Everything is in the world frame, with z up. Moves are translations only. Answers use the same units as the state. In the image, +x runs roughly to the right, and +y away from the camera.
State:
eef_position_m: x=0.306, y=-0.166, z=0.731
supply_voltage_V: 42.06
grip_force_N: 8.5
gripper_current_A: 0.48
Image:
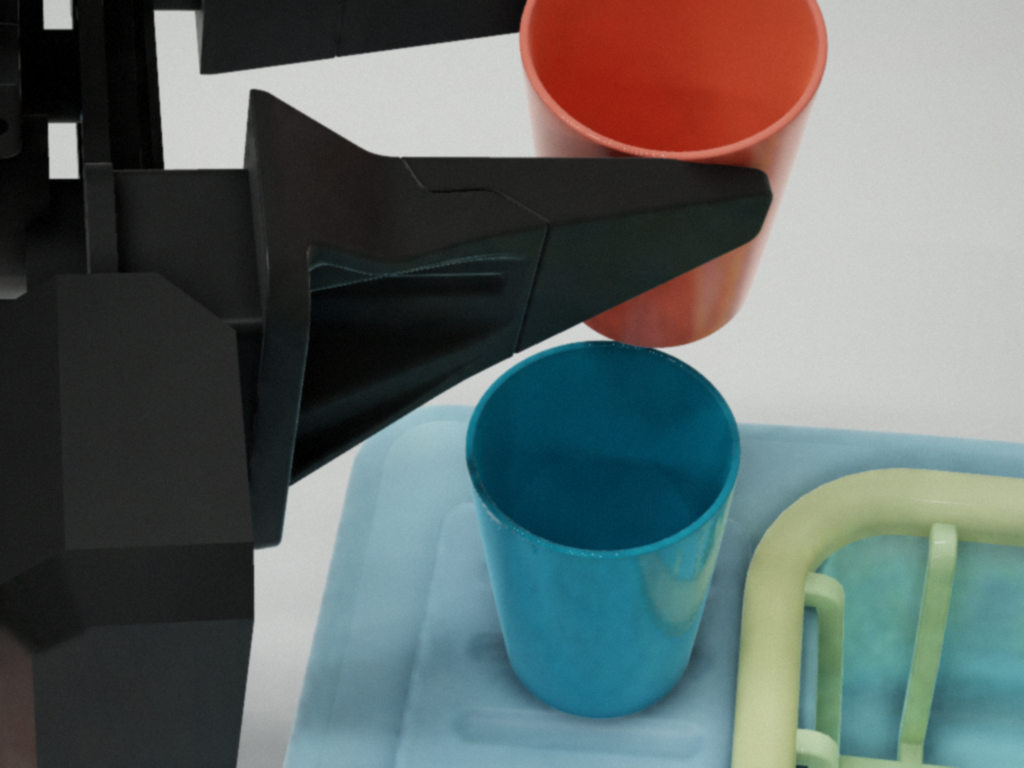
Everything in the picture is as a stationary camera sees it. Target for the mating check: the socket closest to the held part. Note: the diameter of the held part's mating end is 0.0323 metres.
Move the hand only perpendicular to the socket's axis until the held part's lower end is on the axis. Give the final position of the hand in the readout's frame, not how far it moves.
x=0.299, y=-0.193, z=0.731
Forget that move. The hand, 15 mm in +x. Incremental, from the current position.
x=0.015, y=0.000, z=0.000
